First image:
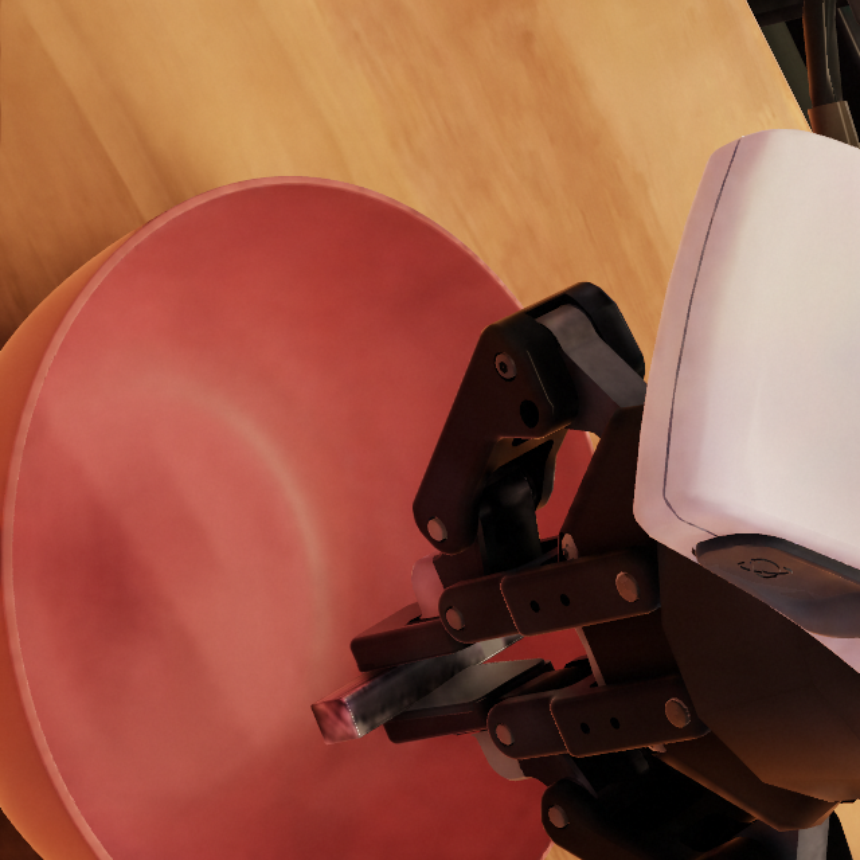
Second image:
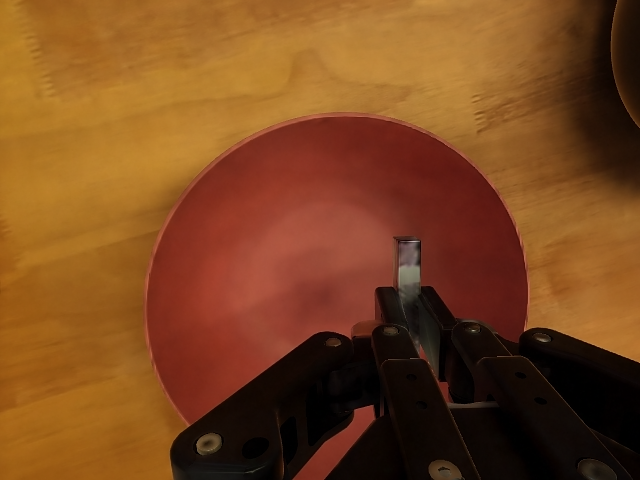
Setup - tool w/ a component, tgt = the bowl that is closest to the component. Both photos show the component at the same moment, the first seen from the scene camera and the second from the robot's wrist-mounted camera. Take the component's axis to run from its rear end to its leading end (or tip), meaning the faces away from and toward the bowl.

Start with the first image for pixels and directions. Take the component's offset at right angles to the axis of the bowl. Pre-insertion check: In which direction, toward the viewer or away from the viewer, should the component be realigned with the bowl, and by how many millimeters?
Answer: Toward the viewer, 13.6 mm
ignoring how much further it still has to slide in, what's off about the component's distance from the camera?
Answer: it's too far
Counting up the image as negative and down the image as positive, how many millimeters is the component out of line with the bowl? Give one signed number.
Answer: +21.4 mm
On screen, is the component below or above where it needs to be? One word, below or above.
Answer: below
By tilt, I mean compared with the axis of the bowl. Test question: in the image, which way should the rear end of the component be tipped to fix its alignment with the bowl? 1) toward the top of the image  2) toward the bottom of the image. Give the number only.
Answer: 2
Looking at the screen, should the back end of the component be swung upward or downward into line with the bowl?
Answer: downward
